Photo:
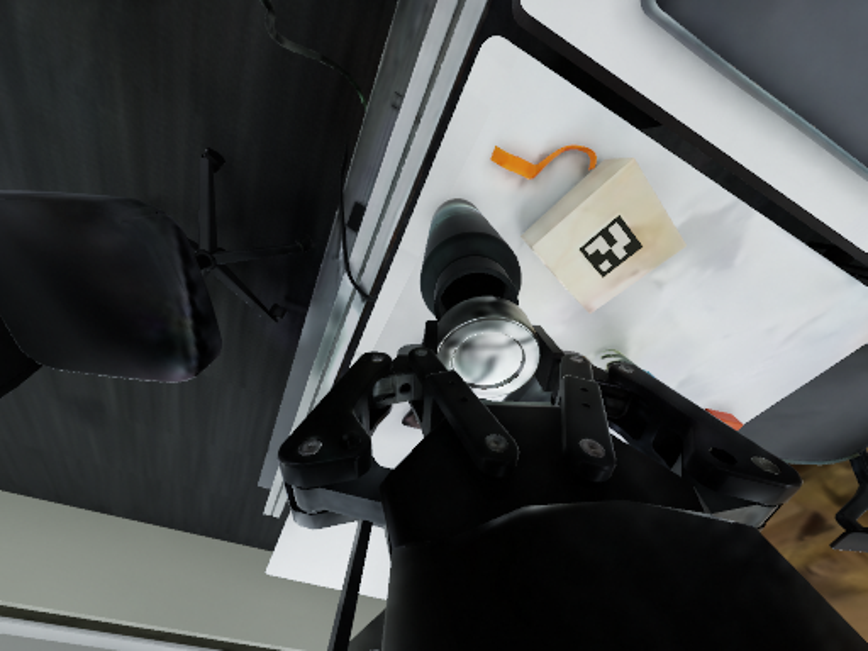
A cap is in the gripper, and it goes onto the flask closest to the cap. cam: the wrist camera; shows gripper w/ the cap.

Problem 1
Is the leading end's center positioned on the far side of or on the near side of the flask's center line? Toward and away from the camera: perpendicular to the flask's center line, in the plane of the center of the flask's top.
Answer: Far side
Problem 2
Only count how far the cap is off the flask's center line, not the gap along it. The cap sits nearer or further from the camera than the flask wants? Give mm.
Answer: Further, 18 mm.
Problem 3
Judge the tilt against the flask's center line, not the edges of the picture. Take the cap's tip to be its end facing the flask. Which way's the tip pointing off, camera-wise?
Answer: Toward the camera.
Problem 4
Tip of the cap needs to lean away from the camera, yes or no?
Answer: Yes
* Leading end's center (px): [482, 338]
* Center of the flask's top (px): [475, 308]
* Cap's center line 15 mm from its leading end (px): [485, 354]
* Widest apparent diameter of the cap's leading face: 97 px
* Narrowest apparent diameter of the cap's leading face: 77 px
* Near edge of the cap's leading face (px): [472, 297]
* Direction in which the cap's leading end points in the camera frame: [0.01, -0.54, 0.84]
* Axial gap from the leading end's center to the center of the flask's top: 5 mm
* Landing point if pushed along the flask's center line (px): [481, 334]
